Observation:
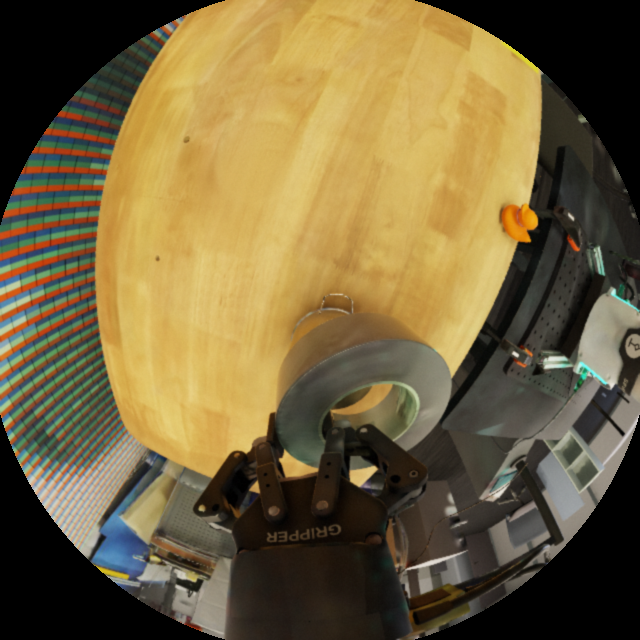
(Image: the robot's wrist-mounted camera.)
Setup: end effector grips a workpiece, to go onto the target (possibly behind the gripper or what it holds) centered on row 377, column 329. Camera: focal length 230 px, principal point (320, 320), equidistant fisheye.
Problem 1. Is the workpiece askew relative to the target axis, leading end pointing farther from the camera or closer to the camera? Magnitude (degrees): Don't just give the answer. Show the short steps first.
Leading end at (356, 385)
30 mm back along its center line: (365, 408)
If it were straight, that would be at (359, 408)
The difference has a component of 0.7 px farther from the camera
At about 0.88 px/mm, that's 0.7 / 0.88 = 0.8 mm
Its back end leans asin(0.8 / 30) = 2° that way, so its leading end points closer to the camera
Answer: Closer, 2°

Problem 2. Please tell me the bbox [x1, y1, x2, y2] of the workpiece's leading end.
[277, 311, 425, 435]

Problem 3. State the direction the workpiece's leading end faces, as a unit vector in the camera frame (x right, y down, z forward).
[-0.12, -0.38, 0.92]

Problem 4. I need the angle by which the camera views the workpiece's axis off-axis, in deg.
42°

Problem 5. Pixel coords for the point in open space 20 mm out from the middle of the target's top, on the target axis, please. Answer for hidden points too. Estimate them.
(329, 391)

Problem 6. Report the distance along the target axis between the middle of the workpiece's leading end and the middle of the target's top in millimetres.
16.2 mm

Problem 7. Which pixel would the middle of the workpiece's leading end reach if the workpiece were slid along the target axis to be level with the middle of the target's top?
(354, 375)

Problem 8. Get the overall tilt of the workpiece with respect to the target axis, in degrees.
9°
